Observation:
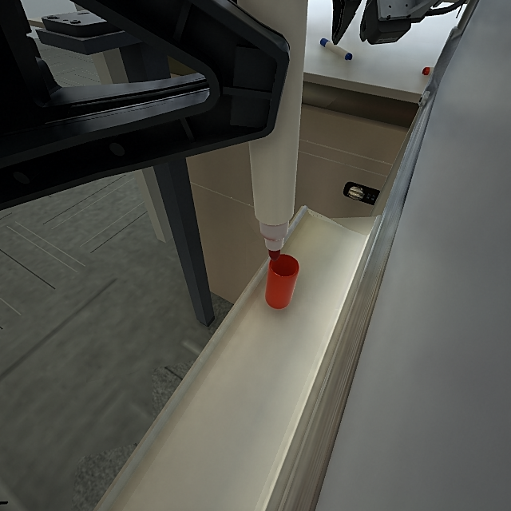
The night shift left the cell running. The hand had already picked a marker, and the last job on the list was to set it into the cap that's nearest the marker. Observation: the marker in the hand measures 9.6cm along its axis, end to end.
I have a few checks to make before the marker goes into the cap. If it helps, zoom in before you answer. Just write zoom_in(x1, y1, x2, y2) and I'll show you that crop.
zoom_in(230, 160, 350, 280)
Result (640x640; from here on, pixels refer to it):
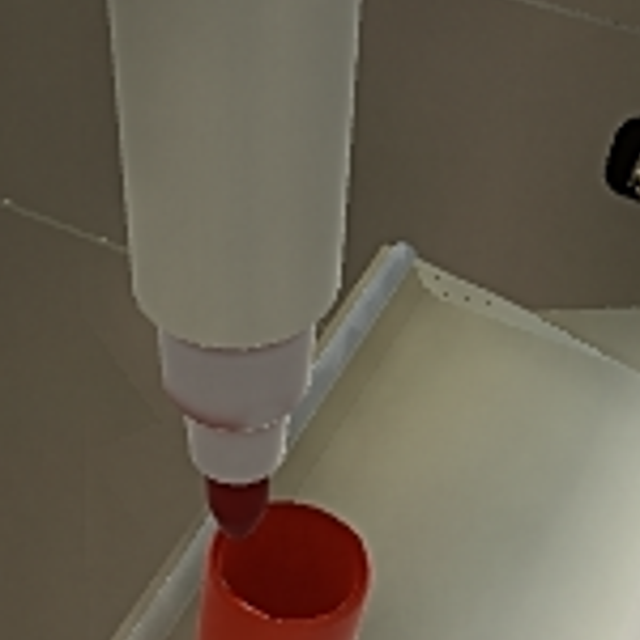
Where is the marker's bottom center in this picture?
[237, 532]
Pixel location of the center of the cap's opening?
[289, 561]
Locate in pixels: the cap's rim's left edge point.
[220, 551]
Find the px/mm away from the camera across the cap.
11.9
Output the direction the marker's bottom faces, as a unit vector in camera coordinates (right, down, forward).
[0.06, 0.66, 0.75]
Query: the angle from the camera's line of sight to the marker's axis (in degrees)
40
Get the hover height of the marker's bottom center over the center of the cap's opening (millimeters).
3.0
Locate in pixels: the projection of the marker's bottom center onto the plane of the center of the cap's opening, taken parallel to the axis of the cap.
[234, 562]
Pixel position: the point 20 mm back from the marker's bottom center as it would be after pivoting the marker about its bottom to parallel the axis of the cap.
[265, 287]
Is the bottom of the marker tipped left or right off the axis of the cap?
Right
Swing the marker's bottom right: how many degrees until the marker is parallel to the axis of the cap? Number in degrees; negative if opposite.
-4
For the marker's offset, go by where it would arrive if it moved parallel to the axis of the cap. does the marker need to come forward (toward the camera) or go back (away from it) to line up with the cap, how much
back, 0.8 mm
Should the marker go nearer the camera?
No
